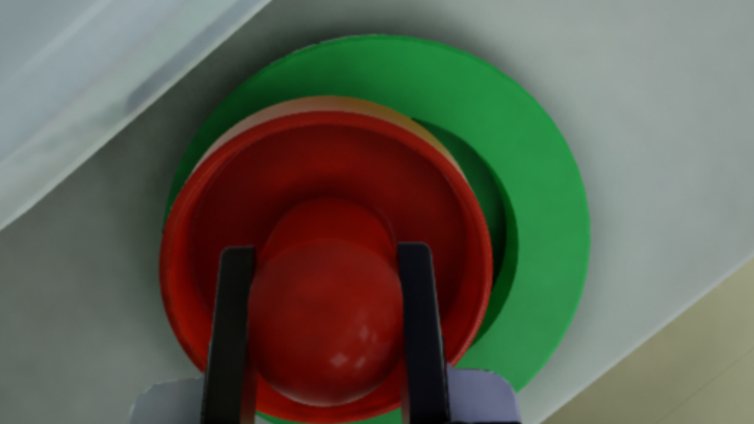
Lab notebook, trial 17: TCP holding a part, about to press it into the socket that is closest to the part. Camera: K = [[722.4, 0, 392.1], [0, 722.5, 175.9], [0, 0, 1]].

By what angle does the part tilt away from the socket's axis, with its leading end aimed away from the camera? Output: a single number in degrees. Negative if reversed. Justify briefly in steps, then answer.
Leading end at [329, 246]
50 mm back along its center line: [326, 337]
If it were straight, that would be at [330, 327]
The difference has a component of 9.4 px away from the camera
At about 5.22 px/mm, that's 9.4 / 5.22 = 1.8 mm
Its rear end leans asin(1.8 / 50) = 2° that way, so its leading end points toward the camera
So: -2

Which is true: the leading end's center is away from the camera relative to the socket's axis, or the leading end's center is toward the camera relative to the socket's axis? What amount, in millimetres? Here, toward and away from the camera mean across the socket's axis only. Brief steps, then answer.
Leading end at [329, 246], socket at [381, 253]
Gap along the axis ≈ 19.9 mm
Pushed straight in, it lands at [329, 224]
Its miss has a component of 35.9 px toward the camera
Scale that way ≈ 3.49 px/mm
Offset = 35.9 / 3.49 = 10.3 mm
So: toward, 10.3 mm

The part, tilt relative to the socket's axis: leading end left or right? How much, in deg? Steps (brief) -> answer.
Leading end at [329, 246]
50 mm back along its center line: [326, 337]
If it were straight, that would be at [330, 327]
The difference has a component of 5.5 px left
At about 5.6 px/mm, that's 5.5 / 5.6 = 1.0 mm
Its rear end leans asin(1.0 / 50) = 1° that way, so its leading end points right
So: right, 1°

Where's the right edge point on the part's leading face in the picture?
[478, 226]

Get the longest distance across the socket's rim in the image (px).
279 px

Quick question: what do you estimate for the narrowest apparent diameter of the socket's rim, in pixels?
265 px

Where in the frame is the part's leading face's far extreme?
[349, 381]

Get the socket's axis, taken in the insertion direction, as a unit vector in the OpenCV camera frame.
[-0.09, -0.20, 0.98]

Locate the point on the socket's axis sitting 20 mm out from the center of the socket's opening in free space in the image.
[387, 278]

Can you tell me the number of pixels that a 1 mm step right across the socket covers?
3.6

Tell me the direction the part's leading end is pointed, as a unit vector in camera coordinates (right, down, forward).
[-0.07, -0.24, 0.97]
